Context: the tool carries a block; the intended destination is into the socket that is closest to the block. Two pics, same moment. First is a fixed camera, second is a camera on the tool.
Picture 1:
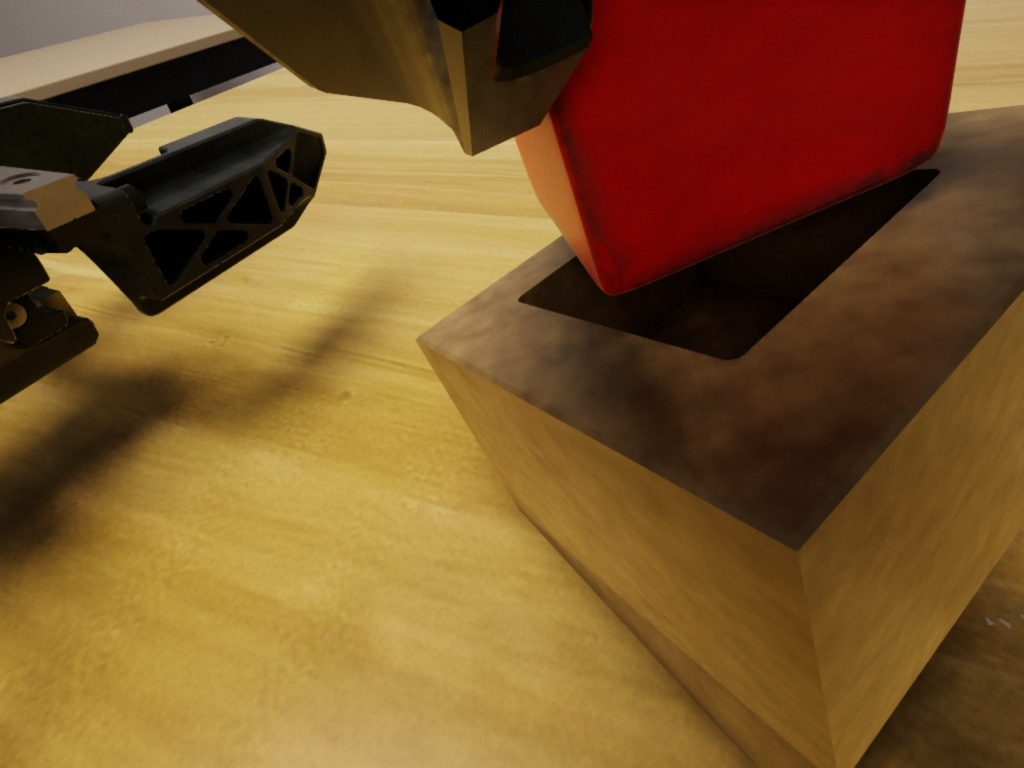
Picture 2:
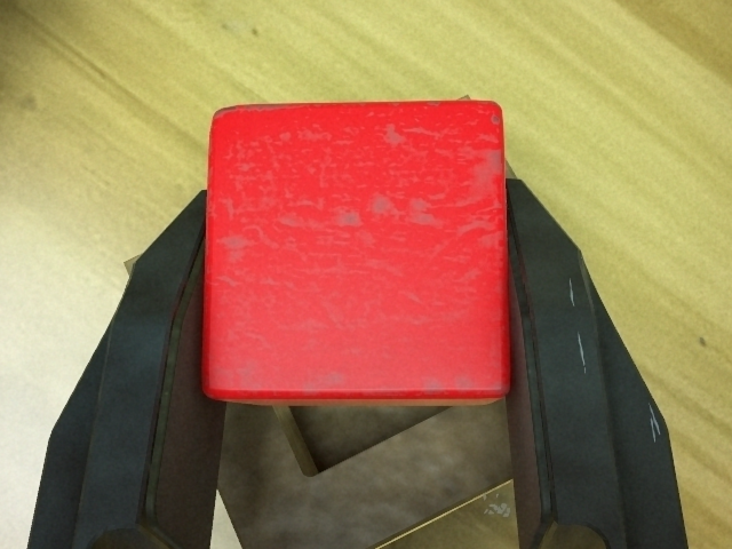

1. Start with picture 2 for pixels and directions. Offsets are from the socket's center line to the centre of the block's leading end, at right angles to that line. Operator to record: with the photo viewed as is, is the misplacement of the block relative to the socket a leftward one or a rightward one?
Rightward
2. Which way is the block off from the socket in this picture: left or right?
right
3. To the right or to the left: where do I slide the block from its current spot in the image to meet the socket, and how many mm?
To the left, 3 mm
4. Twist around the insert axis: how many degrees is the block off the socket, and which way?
26°, clockwise
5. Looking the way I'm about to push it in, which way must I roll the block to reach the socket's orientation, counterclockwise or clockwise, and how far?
Counterclockwise, 26°.
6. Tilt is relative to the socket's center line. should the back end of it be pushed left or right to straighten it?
left
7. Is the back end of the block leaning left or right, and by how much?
Right, 2°
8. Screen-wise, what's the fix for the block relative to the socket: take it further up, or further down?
Take it further down on the screen.
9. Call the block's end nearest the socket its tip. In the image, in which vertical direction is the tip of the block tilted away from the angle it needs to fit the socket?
Up
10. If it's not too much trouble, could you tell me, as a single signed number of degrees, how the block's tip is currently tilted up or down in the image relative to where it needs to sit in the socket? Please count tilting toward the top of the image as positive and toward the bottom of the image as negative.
+6°
